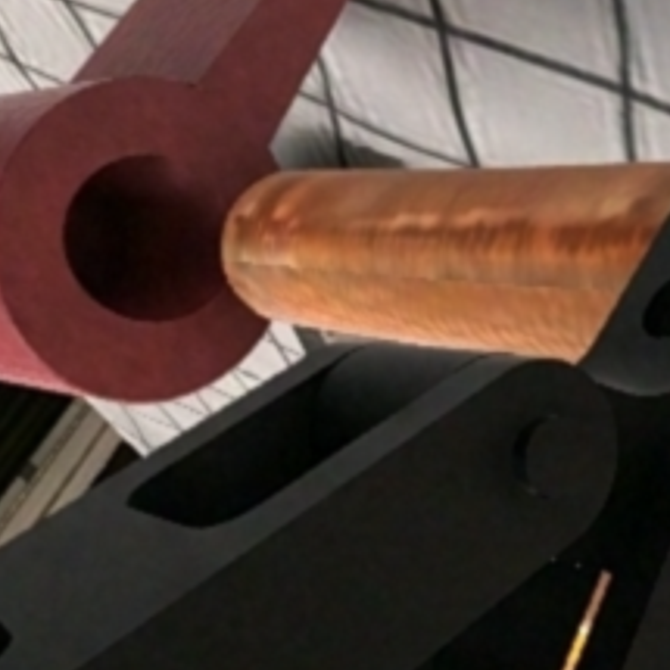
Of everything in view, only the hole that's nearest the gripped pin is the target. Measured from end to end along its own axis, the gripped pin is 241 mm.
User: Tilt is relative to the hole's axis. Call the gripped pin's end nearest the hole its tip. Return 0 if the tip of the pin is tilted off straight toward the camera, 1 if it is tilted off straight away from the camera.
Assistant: 1

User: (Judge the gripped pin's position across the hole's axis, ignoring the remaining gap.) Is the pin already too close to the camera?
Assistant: No
